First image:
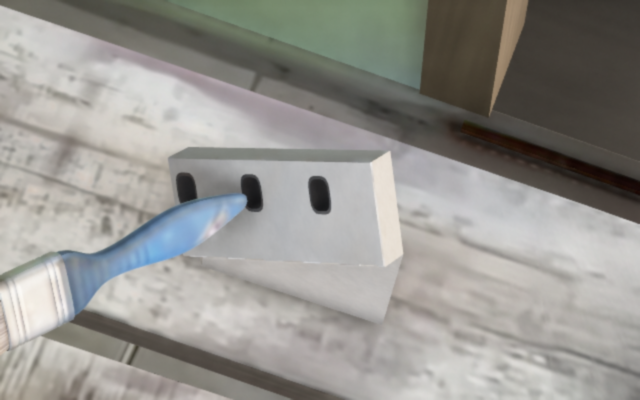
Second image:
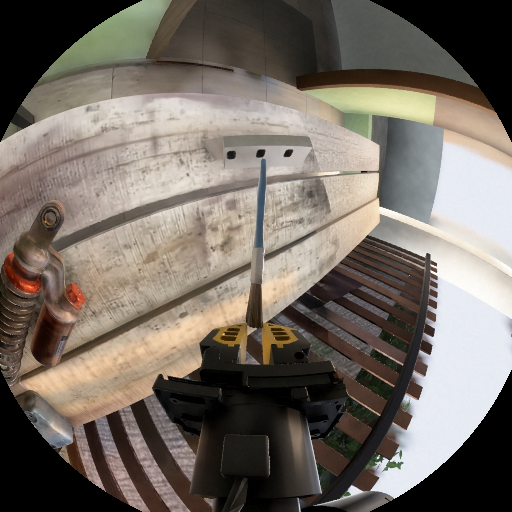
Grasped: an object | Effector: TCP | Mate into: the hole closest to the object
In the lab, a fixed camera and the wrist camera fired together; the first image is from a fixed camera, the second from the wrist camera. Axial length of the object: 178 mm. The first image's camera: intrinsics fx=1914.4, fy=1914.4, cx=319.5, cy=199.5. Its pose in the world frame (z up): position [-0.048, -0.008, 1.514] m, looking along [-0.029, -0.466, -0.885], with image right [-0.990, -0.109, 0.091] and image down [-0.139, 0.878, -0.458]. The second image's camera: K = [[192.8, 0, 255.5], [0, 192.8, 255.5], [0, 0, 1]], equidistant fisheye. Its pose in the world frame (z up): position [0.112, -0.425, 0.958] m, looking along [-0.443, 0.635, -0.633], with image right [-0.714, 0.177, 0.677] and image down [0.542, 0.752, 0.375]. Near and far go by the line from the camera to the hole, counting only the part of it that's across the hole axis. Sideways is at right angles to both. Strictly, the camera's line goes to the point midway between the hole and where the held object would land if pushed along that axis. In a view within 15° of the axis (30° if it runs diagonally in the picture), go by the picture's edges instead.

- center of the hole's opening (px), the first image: (251, 193)
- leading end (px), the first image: (245, 198)
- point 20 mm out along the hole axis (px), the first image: (226, 207)
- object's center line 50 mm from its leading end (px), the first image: (160, 238)
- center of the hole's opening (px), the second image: (260, 153)
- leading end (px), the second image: (263, 158)
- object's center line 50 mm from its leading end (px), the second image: (261, 198)
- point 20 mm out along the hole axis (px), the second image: (263, 167)
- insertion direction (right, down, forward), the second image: [-0.15, -0.98, 0.10]
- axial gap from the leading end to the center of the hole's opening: 8.3 mm
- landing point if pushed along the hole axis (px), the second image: (262, 153)
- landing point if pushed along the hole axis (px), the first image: (255, 192)
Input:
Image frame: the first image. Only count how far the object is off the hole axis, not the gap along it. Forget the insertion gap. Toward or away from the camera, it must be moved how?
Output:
Away from the camera
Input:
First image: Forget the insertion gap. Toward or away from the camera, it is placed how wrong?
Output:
Too much toward the camera
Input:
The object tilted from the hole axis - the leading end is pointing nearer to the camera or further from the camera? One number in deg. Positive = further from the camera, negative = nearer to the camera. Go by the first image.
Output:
-12
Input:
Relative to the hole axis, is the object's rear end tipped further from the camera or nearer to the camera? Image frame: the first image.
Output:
further
